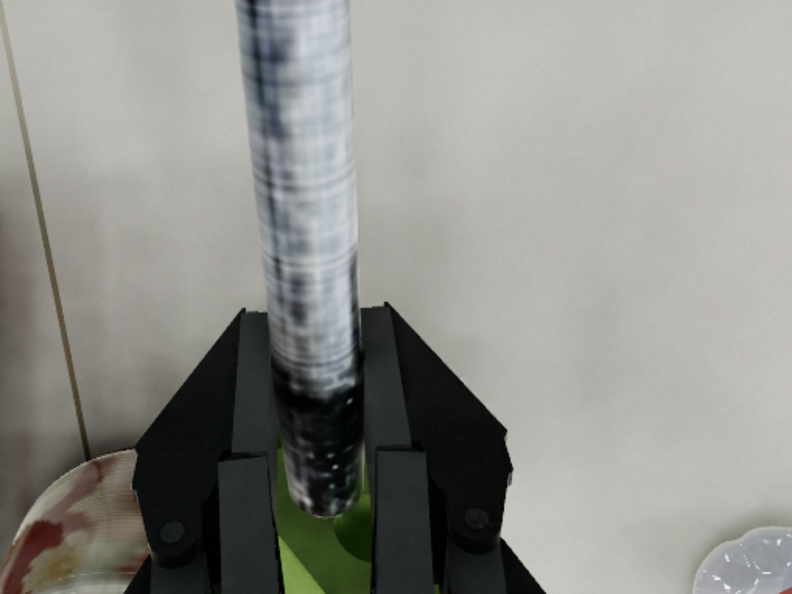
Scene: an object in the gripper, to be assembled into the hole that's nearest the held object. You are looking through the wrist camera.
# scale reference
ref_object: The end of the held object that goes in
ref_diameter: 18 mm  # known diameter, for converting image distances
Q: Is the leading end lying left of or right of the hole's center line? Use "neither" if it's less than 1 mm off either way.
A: left
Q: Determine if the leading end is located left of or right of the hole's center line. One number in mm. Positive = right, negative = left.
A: -12.0
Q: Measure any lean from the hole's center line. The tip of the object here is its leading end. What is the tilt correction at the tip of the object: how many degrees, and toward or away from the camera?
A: 2° toward the camera
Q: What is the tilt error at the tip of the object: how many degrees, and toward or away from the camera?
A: 2° away from the camera
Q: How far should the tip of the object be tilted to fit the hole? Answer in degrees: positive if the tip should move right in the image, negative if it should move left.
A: -8°
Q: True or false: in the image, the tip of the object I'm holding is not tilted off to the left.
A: True
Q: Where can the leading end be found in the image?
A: [326, 493]
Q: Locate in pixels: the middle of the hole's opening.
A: [374, 527]
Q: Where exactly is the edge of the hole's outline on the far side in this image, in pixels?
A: [379, 495]
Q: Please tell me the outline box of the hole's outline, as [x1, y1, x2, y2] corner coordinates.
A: [333, 494, 414, 563]
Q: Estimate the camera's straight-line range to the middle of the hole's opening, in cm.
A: 20.7 cm
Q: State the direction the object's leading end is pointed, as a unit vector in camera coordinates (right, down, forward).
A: [0.05, 0.84, 0.55]
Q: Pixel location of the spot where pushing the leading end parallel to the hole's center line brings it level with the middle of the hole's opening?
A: [322, 520]
